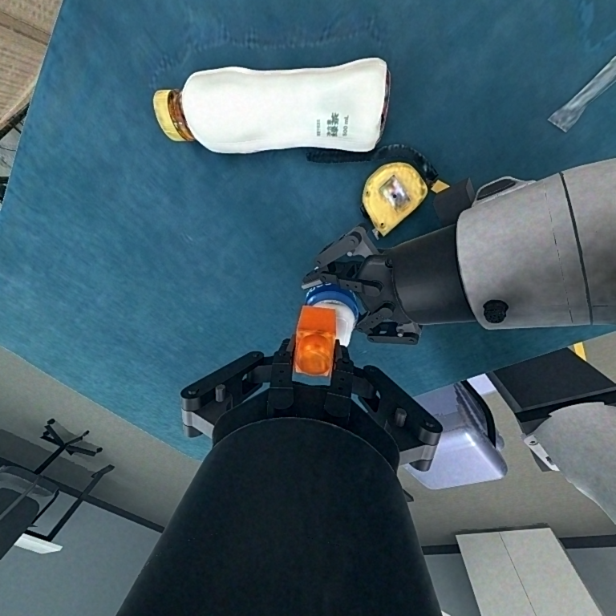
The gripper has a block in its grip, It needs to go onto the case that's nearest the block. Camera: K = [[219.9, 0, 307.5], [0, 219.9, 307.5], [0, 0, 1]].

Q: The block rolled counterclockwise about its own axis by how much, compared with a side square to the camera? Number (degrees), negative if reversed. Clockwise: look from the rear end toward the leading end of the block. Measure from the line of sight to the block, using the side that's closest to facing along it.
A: 0
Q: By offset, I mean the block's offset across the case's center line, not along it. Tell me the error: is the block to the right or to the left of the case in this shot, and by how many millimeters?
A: To the left, 12.8 millimeters
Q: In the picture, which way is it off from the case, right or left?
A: left
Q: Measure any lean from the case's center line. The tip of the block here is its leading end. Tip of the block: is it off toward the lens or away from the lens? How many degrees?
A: Away from the lens, 5°
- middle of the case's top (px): [329, 333]
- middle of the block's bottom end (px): [316, 335]
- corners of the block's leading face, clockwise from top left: [303, 305], [335, 308], [327, 362], [298, 358]
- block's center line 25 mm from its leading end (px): [314, 351]
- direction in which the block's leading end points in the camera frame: [0.09, -0.44, 0.89]
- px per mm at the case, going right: 1.0
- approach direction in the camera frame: [0.12, -0.51, 0.85]
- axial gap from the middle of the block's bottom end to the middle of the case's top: 9.4 mm
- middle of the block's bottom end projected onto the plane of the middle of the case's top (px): [316, 329]
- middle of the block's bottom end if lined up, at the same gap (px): [328, 339]
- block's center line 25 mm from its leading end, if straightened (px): [313, 353]
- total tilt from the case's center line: 5 deg
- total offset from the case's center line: 13.2 mm
